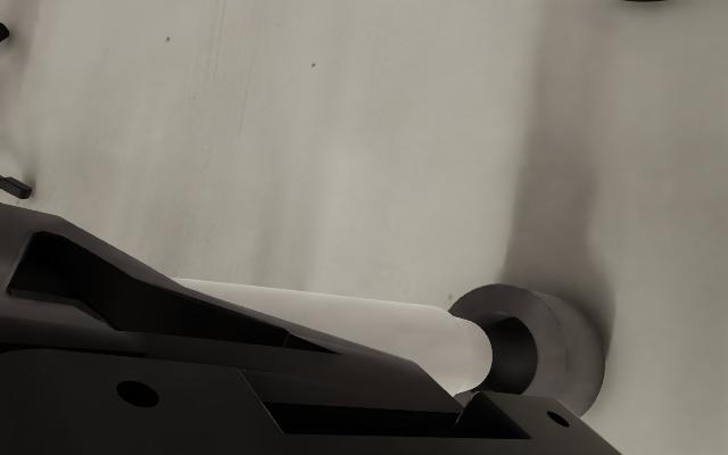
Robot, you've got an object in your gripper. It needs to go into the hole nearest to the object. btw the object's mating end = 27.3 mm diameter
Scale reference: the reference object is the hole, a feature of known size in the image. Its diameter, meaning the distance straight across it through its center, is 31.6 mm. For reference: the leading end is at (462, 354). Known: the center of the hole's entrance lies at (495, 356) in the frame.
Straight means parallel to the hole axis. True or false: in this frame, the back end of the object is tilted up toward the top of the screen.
False
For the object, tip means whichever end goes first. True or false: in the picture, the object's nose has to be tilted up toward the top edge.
False
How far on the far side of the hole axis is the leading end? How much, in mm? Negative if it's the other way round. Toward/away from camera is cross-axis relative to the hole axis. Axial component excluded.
+6
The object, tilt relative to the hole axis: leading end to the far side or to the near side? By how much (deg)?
0°
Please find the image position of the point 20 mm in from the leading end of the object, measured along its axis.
(431, 355)
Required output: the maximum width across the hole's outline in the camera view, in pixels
91
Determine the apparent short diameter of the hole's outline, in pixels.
81
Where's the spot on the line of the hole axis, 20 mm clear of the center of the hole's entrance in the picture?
(467, 354)
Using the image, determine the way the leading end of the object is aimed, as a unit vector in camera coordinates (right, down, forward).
[0.60, 0.13, 0.79]
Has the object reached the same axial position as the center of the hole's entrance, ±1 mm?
no
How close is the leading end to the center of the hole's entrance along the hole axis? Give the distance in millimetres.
14 mm
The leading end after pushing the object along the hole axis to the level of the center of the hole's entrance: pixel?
(480, 356)
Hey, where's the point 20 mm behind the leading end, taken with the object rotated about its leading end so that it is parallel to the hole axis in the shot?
(431, 351)
